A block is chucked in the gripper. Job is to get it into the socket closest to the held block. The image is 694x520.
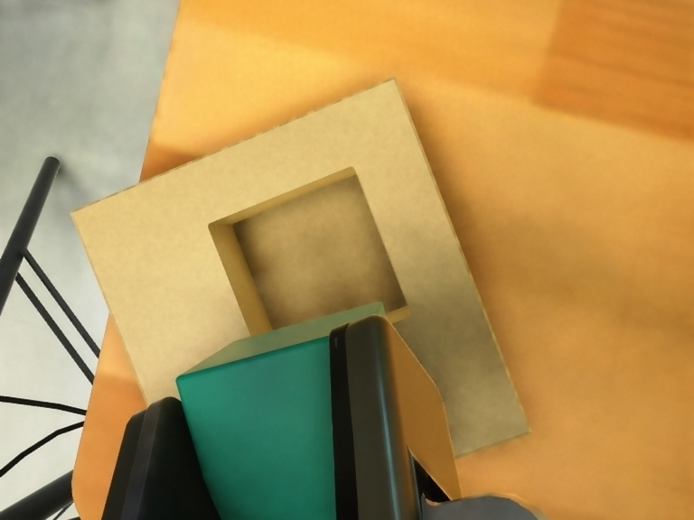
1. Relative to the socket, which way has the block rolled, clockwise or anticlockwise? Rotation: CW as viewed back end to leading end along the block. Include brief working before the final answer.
Across its leading end, its midline runs from (254, 415) to (403, 376)
Matched to the socket, that would run from (256, 421) to (401, 369)
So it's rolled about 5° clockwise
So: Clockwise
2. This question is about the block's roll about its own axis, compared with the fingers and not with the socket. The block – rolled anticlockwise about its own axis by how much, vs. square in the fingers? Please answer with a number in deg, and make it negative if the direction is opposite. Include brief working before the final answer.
Across its leading end, its midline runs from (254, 415) to (403, 376)
Square in the fingers, that would run from (258, 425) to (399, 365)
So it's rolled about 9° clockwise
So: -9
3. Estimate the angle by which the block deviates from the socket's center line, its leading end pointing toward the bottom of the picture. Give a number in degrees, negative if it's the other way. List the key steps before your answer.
Leading end at (327, 396)
20 mm back along its center line: (310, 431)
If it were straight, that would be at (311, 433)
The difference has a component of 1.9 px toward the top of the picture
At about 6.4 px/mm, that's 1.9 / 6.4 = 0.3 mm
Its back end leans asin(0.3 / 20) = 1° that way, so its leading end points toward the bottom of the picture
So: +1
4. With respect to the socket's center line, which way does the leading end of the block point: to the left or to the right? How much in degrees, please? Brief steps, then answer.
Leading end at (327, 396)
20 mm back along its center line: (310, 431)
If it were straight, that would be at (311, 433)
The difference has a component of 0.9 px to the left
At about 6.47 px/mm, that's 0.9 / 6.47 = 0.1 mm
Its back end leans asin(0.1 / 20) = 0° that way
So: 0°
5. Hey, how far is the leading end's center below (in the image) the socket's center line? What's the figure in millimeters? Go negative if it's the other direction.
+22.9
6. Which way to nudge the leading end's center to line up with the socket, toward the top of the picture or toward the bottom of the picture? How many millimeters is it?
Up, 22.9 mm
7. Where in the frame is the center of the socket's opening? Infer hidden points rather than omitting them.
(308, 269)
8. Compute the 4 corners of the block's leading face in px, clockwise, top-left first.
(232, 340), (381, 300), (425, 452), (275, 488)
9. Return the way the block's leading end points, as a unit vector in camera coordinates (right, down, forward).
[0.10, -0.04, 0.99]
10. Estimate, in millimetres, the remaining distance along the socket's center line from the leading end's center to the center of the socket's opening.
Hard to tell from nearly end-on: probably 0 to 12 mm. A look from the side would settle it.
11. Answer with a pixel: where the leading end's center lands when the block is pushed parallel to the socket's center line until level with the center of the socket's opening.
(333, 383)
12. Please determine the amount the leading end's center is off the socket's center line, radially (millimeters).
23.4 mm
